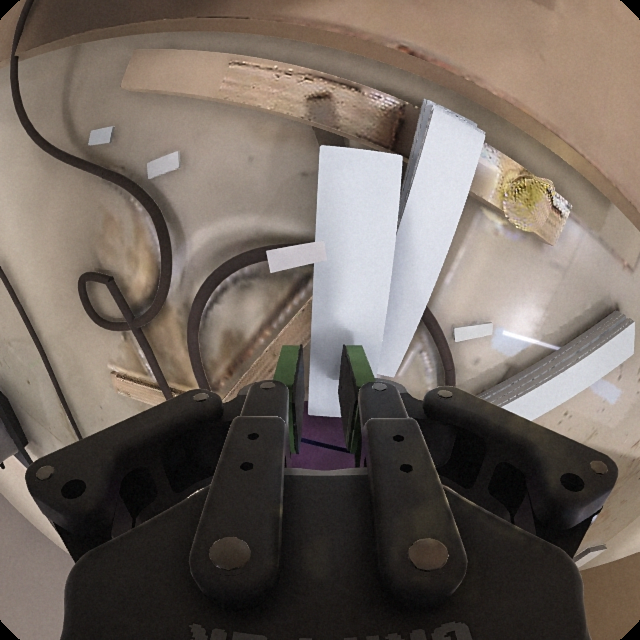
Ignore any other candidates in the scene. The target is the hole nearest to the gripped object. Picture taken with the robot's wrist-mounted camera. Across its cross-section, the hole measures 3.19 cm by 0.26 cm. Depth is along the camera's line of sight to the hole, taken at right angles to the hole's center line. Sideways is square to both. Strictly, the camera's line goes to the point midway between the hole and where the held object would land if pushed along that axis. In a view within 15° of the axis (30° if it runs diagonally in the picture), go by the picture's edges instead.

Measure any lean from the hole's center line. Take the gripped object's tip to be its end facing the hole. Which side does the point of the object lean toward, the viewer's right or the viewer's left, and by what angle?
The viewer's right, 16°
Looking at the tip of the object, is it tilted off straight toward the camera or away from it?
Toward
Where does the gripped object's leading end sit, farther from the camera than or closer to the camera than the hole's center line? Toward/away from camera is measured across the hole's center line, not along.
farther
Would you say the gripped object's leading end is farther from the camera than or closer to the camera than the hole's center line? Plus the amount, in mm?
farther, 14 mm
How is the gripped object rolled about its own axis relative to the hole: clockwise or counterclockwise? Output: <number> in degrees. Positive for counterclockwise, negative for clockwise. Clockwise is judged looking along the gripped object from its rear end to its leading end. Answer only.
+2
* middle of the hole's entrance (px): (330, 446)
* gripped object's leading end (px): (338, 416)
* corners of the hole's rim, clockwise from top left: (298, 437), (361, 451), (361, 455), (298, 441)
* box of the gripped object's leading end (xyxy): [307, 413, 369, 418]
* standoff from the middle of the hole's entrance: 8 mm
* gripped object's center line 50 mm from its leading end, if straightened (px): (374, 335)
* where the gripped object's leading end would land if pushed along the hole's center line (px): (334, 426)
